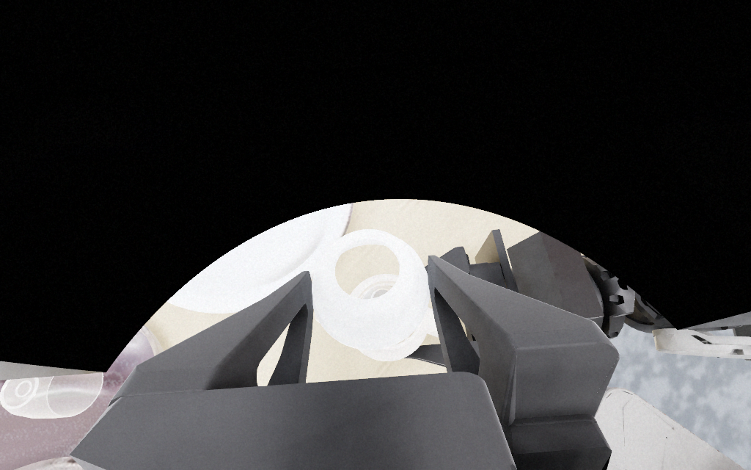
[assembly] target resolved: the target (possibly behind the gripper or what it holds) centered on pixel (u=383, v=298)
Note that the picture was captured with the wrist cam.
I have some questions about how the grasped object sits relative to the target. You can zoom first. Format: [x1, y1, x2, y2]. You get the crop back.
[300, 160, 500, 360]
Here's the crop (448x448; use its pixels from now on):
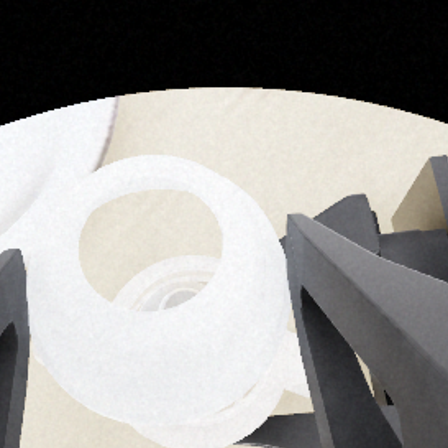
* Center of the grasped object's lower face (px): [158, 291]
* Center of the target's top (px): [185, 311]
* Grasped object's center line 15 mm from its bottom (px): [153, 261]
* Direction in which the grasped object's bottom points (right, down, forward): [0.05, 0.51, 0.86]
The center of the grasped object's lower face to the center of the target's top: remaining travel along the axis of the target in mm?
Can't tell exactly from nearly end-on: about 5 to 22 mm. A side view would settle it.
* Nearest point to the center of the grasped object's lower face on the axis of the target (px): [186, 293]
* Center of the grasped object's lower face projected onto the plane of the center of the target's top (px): [160, 308]
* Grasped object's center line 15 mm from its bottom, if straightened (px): [155, 272]
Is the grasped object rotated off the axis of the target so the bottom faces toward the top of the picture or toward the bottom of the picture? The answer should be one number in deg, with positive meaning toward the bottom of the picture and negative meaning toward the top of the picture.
8
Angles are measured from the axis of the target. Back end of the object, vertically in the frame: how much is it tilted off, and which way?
8°, up
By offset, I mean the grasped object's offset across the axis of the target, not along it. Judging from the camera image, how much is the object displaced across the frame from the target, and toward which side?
5.5 mm toward the left
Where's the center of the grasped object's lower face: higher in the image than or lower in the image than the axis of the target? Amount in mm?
0.5 mm higher
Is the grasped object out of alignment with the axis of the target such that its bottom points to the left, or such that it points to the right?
Right
